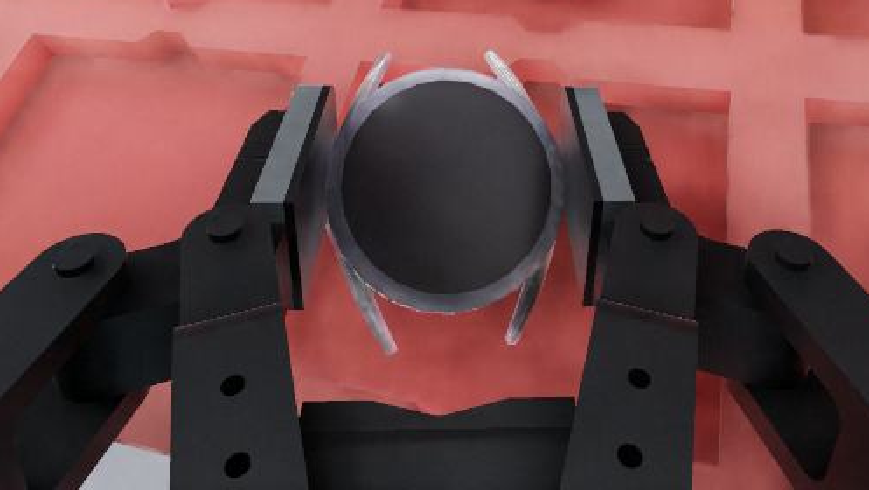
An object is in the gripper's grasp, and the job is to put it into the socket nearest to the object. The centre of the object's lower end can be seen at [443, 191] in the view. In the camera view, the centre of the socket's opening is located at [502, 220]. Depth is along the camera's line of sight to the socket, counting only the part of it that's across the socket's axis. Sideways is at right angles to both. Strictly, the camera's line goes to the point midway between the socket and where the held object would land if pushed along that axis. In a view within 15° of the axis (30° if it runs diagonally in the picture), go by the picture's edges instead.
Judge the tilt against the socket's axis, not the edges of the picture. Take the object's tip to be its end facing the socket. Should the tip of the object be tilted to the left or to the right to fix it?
The tip should be tilted to the right.
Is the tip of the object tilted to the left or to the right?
The tip is tilted to the left.
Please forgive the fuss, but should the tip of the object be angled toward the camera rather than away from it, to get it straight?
Yes
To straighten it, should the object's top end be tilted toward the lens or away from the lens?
Away from the lens, 22 degrees.
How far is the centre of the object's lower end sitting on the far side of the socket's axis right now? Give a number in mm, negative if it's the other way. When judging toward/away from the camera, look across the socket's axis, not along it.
6
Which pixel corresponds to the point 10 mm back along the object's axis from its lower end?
[448, 181]
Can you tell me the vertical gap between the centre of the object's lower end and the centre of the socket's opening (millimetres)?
12 mm
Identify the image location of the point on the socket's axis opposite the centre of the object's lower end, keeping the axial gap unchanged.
[491, 196]
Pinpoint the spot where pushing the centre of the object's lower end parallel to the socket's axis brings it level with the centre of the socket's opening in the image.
[457, 214]
